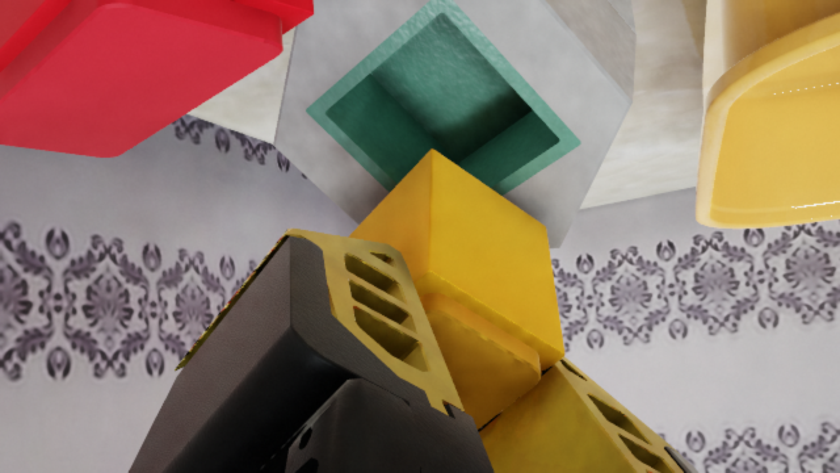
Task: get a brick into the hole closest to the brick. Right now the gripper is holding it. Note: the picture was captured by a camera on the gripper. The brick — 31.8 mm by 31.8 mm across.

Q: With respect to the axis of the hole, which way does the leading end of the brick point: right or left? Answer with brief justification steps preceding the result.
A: Leading end at (443, 235)
30 mm back along its center line: (442, 331)
If it were straight, that would be at (412, 328)
The difference has a component of 29.5 px right
At about 5.25 px/mm, that's 29.5 / 5.25 = 5.6 mm
Its back end leans asin(5.6 / 30) = 11° that way, so its leading end points left
Final answer: left

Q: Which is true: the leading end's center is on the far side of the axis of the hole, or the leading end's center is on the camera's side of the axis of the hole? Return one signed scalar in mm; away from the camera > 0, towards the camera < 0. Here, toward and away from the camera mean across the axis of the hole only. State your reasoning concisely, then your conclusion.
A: Leading end at (443, 235), hole at (439, 126)
Gap along the axis ≈ 7.1 mm
Pushed straight in, it lands at (449, 216)
Its miss has a component of 80.8 px away from the camera
Scale that way ≈ 3.82 px/mm
Offset = 80.8 / 3.82 = 21.2 mm
Final answer: 21.2

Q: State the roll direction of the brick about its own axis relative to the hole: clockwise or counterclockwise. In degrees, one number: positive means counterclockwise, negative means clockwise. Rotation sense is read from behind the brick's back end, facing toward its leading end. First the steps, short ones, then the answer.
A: Across its leading end, its midline runs from (385, 197) to (498, 270)
Matched to the hole, that would run from (391, 191) to (492, 275)
So it's rolled about 7° counterclockwise
Final answer: 7

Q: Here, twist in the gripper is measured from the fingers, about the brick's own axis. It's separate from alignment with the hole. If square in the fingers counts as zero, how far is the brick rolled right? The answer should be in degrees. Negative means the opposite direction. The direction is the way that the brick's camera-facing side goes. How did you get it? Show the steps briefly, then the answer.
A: Across its leading end, its midline runs from (385, 197) to (498, 270)
Square in the fingers, that would run from (383, 198) to (499, 269)
So it's rolled about 2° right
Final answer: 2

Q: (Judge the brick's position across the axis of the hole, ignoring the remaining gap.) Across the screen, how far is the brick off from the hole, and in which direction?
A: 8.6 mm to the right

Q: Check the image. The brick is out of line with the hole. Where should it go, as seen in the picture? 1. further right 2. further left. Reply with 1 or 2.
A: 2
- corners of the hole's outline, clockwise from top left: (323, 112), (442, 11), (561, 140), (437, 223)
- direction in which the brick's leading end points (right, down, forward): [0.02, -0.61, 0.79]
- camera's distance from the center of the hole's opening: 18.1 cm
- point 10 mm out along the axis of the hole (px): (429, 151)
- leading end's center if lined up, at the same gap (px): (432, 144)
